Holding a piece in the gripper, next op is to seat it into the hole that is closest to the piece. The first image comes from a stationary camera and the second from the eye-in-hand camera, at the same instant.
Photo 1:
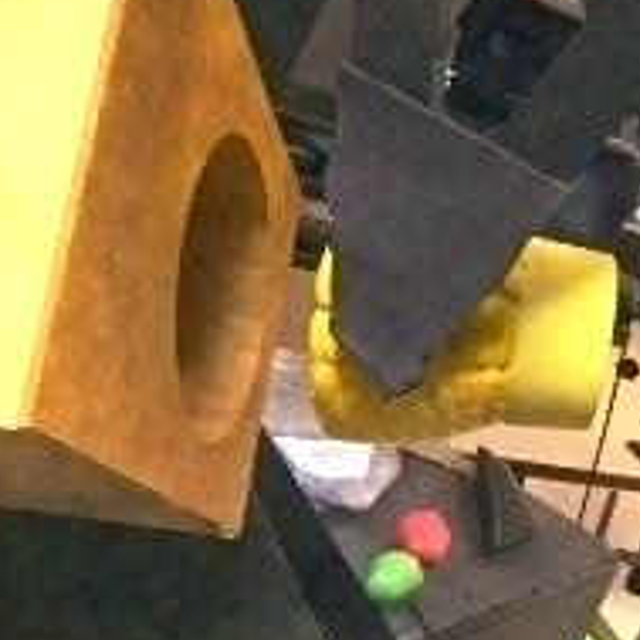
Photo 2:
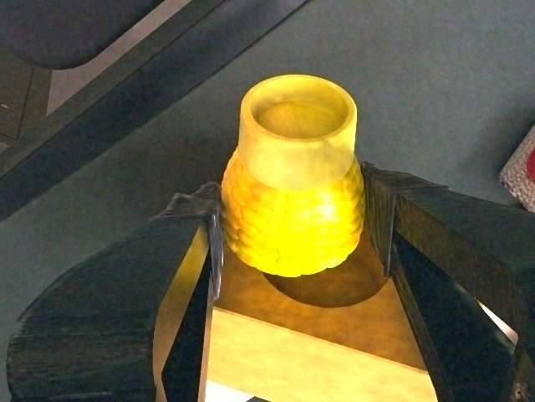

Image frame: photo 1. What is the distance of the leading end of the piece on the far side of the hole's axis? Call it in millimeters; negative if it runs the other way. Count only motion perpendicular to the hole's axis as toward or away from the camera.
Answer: 10.5

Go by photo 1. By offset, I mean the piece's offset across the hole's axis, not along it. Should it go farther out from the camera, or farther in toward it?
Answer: Farther in toward the camera, 10.5 mm.

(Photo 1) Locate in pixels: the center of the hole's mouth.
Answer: (229, 292)

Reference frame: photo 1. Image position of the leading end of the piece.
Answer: (335, 305)

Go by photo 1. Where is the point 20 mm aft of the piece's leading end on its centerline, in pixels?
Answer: (473, 325)

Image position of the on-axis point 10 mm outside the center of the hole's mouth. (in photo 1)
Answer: (305, 304)

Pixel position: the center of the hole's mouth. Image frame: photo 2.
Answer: (324, 248)

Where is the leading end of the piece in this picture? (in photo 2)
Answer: (290, 222)

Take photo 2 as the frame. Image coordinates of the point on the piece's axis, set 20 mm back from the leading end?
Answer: (294, 169)

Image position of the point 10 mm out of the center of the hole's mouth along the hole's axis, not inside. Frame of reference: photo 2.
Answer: (327, 226)

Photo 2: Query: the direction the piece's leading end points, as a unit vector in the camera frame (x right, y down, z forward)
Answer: [-0.02, 0.69, 0.73]

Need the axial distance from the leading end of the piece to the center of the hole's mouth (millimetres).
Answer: 12.0 mm

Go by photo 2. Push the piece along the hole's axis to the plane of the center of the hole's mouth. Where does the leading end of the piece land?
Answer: (288, 250)

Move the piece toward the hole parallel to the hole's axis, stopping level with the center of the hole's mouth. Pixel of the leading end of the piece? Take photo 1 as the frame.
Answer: (251, 291)
